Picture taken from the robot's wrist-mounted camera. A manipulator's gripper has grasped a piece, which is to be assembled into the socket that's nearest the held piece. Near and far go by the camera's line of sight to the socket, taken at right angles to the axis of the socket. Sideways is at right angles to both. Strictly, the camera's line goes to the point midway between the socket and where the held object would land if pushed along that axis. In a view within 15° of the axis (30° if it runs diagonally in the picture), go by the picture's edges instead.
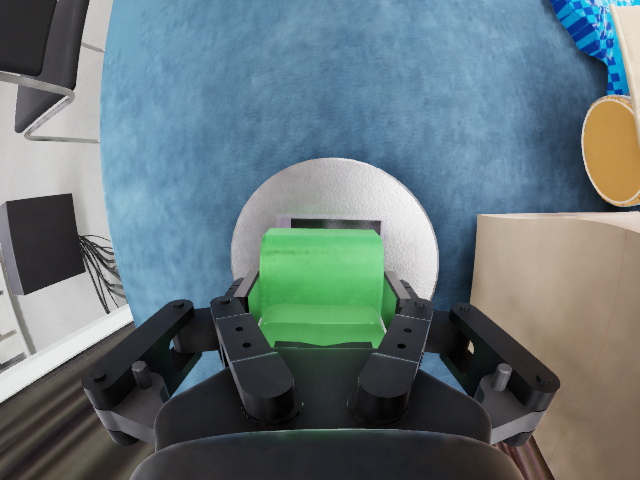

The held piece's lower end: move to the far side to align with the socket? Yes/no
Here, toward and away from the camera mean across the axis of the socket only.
no
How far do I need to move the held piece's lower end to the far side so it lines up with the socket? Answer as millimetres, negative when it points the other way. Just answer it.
-6
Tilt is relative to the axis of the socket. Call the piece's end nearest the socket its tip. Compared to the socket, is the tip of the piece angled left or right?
Left.
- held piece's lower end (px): (320,278)
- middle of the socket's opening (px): (330,269)
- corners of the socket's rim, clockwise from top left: (280,218), (382,220), (377,317), (283,310)
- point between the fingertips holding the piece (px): (321,288)
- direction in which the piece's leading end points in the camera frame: [0.00, -0.22, 0.98]
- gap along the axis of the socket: 6 mm
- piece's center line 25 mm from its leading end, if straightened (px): (313,292)
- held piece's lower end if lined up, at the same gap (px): (328,271)
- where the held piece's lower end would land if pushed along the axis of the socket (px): (322,275)
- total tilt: 10°
